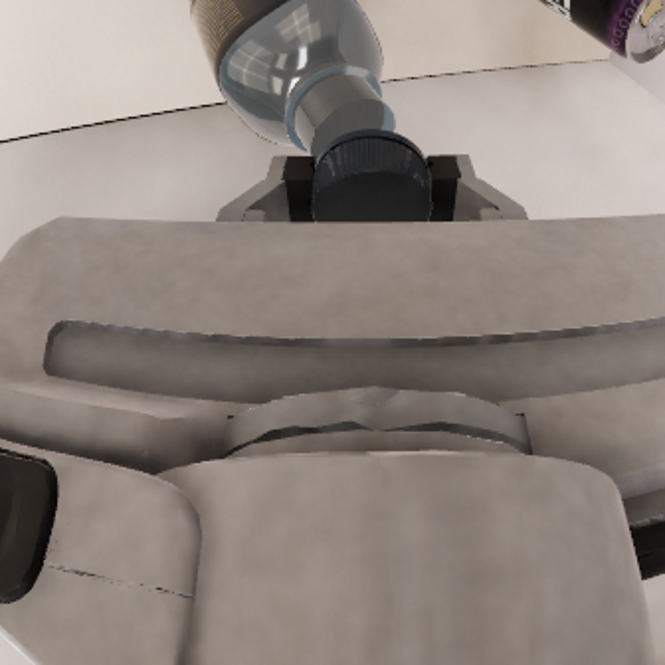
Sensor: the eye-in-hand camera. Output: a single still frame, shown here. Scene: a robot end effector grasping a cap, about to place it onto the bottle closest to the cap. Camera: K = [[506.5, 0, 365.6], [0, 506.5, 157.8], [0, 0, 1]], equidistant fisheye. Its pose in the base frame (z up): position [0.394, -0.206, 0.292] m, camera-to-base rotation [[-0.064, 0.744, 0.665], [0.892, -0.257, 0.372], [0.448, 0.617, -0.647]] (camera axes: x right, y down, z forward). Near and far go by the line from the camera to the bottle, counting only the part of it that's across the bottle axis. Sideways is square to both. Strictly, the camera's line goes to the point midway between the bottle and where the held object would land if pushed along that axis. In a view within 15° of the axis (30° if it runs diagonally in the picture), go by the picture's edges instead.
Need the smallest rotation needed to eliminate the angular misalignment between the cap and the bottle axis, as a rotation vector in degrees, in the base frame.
[-27, 3, 0]
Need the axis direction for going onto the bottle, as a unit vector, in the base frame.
[0.00, 0.00, -1.00]
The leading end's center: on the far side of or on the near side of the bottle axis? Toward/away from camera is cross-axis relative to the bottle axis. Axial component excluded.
far side
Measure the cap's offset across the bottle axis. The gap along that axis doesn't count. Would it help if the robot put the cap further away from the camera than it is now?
No
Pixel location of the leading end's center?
(371, 175)
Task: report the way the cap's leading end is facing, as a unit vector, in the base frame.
[0.04, 0.45, -0.89]
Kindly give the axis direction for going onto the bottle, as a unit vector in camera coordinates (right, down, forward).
[-0.45, -0.62, 0.65]
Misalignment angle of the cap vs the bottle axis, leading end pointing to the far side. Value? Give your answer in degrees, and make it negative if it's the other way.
+16
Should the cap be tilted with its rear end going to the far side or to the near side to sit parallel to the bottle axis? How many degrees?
far side, 16°
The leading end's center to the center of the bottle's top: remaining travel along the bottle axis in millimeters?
12 mm
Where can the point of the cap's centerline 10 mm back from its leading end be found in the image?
(371, 195)
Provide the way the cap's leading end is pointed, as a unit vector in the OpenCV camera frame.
[0.00, -0.63, 0.77]
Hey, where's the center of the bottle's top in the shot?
(354, 138)
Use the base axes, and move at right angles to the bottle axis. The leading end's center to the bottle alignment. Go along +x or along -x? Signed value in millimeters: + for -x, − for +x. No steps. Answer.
+7
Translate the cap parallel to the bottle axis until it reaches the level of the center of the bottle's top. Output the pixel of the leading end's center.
(356, 153)
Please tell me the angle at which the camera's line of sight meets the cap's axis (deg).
41°
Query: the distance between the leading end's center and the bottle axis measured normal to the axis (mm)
8 mm
